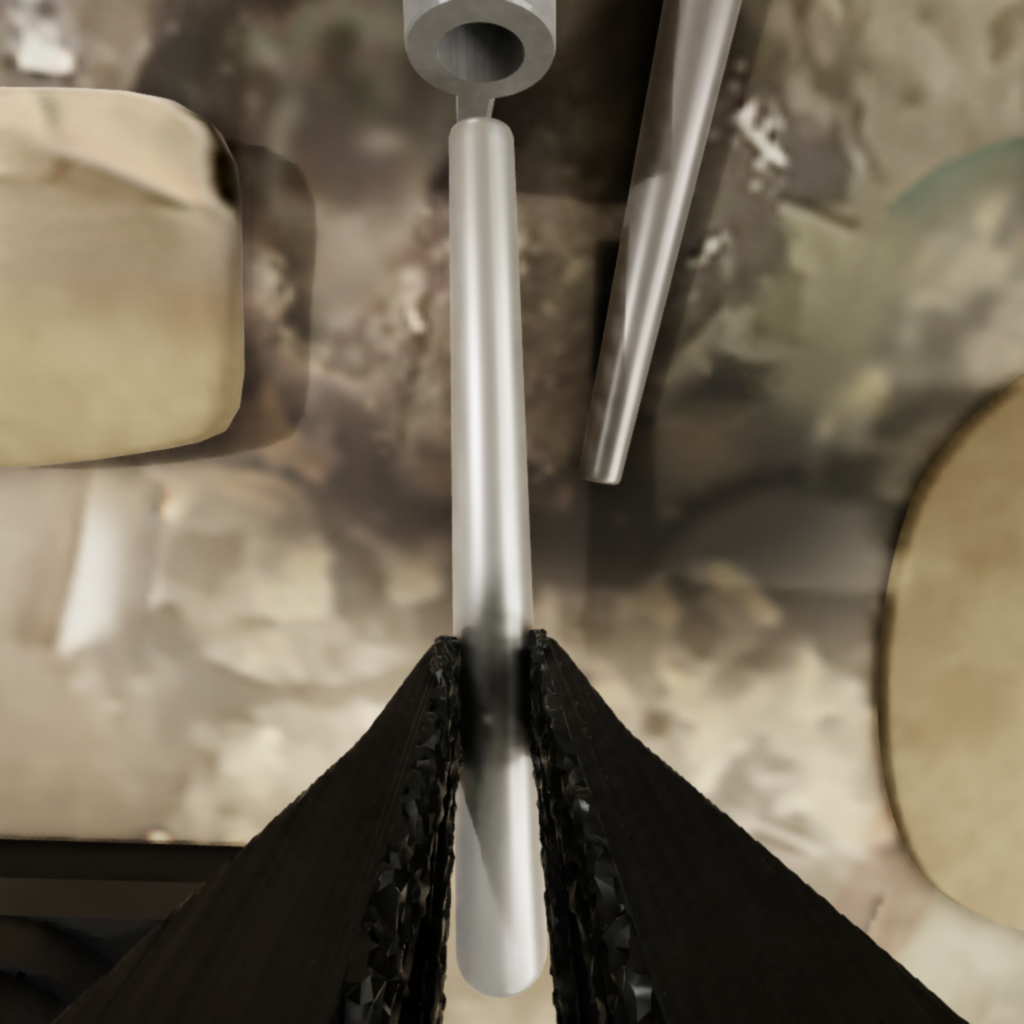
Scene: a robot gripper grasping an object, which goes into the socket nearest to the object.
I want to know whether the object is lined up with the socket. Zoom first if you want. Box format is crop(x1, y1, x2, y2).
crop(220, 0, 730, 510)
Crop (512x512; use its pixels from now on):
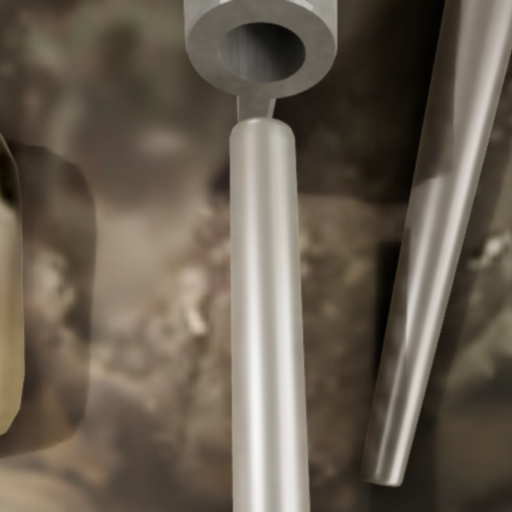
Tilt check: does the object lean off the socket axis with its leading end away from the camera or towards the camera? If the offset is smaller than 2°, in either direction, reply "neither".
neither
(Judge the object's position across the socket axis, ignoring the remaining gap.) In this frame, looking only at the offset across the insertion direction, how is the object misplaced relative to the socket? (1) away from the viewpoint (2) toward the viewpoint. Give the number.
1
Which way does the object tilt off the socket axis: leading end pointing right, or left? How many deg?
0°
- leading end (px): (262, 132)
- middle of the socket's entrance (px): (262, 54)
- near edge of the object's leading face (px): (261, 113)
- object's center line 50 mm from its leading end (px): (270, 448)
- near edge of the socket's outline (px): (261, 22)
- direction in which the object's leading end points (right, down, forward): [-0.02, -0.99, -0.15]
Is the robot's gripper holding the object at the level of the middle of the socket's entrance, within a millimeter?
no
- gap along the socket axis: 9 mm
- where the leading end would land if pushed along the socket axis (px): (260, 71)
